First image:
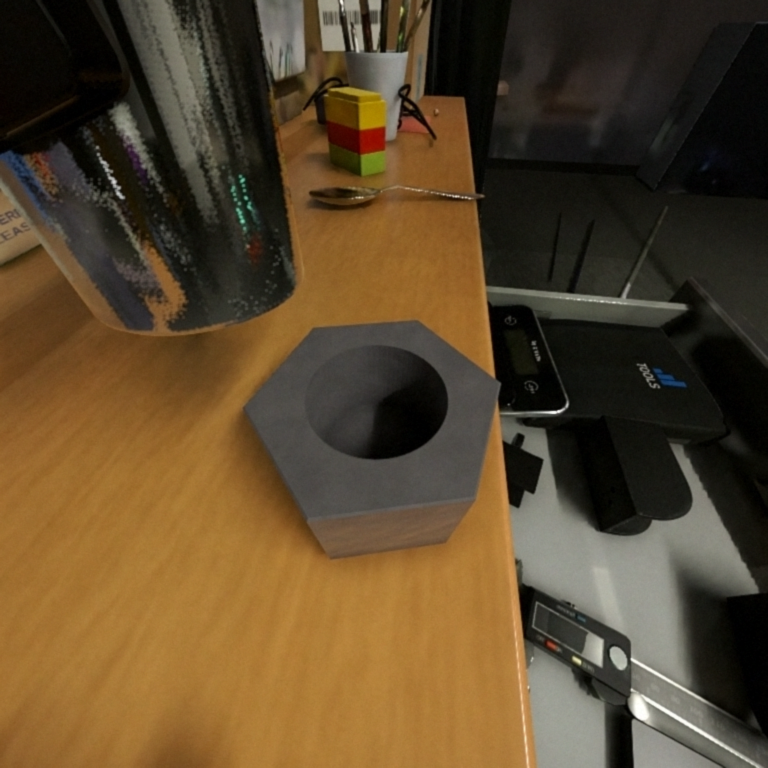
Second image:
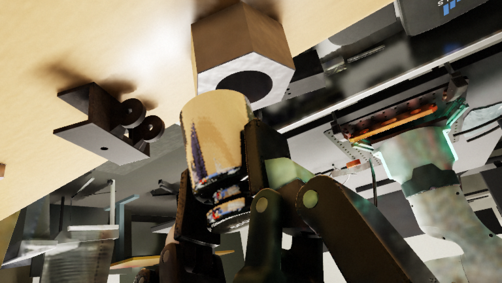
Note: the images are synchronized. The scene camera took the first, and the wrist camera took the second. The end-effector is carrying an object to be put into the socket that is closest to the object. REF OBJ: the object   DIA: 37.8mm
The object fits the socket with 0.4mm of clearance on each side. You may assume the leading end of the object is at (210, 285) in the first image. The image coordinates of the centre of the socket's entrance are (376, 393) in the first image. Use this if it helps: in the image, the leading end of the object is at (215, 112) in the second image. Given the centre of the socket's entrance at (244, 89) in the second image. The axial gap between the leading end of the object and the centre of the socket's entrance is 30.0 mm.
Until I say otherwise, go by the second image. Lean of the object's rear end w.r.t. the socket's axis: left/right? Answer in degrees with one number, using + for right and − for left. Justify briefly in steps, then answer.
Leading end at (215, 112)
50 mm back along its center line: (238, 201)
If it were straight, that would be at (229, 206)
The difference has a component of 9.8 px right
At about 2.22 px/mm, that's 9.8 / 2.22 = 4.4 mm
Its rear end leans asin(4.4 / 50) = 5° that way, so its leading end points left
=> 5
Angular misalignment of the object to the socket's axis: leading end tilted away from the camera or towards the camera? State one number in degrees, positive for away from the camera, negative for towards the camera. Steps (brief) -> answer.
If it were straight, the object would be seen about 59° from end-on
It's seen about 55° from end-on
Its rear end leans 59 - 55 = 4° towards the camera, so its leading end points away from the camera
=> 4
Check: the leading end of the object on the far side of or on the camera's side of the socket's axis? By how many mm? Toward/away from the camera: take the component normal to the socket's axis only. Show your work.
The second image: leading end at (215, 112), socket at (244, 89)
The first image: leading end at (210, 285), socket at (376, 393)
Let g be the gap along the axis, d the offset away from the second image's camera, and s the offset to the right in the second image
s ≈ -18.9 mm
In the second image it looks 8.6 mm out along the axis: 0.83 g + 0.56 d + 0.03 s = 8.6
In the first image it looks 22.2 mm out along the axis: 0.62 g - 0.53 d + 0.58 s = 22.2
Solving: g = 29.8 mm, d = -27.7 mm
=> 27.7 mm to the camera's side
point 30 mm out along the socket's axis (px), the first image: (375, 298)
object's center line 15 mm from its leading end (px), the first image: (175, 200)
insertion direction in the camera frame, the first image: [-0.01, 0.64, 0.76]
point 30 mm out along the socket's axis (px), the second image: (252, 129)
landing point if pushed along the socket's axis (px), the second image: (208, 67)
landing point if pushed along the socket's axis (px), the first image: (256, 382)
